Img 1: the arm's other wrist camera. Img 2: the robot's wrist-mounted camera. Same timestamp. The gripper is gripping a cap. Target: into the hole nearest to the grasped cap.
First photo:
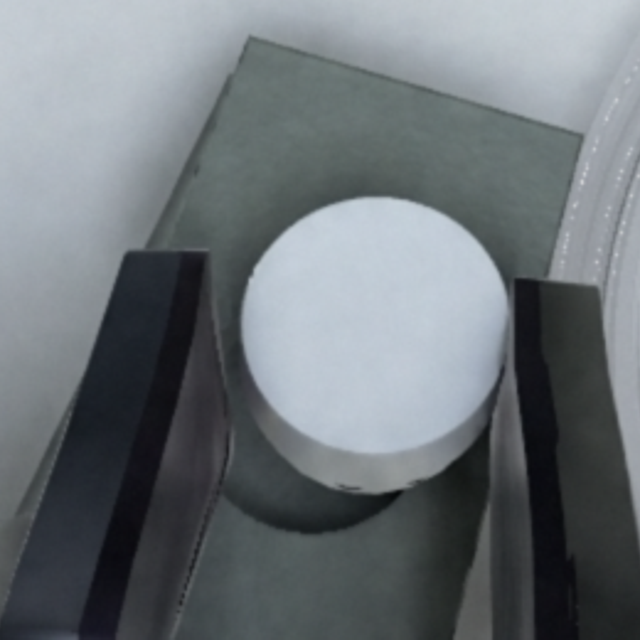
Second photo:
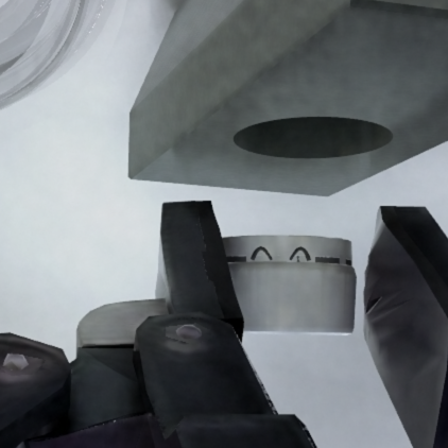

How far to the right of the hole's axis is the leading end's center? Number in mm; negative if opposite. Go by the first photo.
5
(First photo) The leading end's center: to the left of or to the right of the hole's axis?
right
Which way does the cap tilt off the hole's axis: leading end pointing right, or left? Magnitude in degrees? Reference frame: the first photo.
right, 1 degree
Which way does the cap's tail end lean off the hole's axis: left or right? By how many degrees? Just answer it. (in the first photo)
left, 1 degree
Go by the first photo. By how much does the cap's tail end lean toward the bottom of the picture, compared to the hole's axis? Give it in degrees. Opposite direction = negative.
-6
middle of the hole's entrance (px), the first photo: (316, 405)
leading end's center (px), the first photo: (372, 372)
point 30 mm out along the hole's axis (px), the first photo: (316, 332)
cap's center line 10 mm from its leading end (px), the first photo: (376, 333)
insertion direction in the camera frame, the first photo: [-0.12, 0.42, 0.90]
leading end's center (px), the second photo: (279, 240)
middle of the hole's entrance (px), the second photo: (312, 138)
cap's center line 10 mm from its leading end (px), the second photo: (278, 309)
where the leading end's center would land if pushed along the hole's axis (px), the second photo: (279, 138)
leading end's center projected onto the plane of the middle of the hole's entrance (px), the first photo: (366, 405)
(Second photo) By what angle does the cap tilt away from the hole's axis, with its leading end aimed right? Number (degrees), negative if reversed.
0
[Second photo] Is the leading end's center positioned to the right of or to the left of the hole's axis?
left
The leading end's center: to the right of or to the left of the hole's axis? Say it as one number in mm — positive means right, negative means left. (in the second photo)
-5
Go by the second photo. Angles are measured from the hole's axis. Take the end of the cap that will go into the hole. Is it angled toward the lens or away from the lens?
Toward the lens
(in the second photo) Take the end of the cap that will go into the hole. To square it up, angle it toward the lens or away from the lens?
Away from the lens
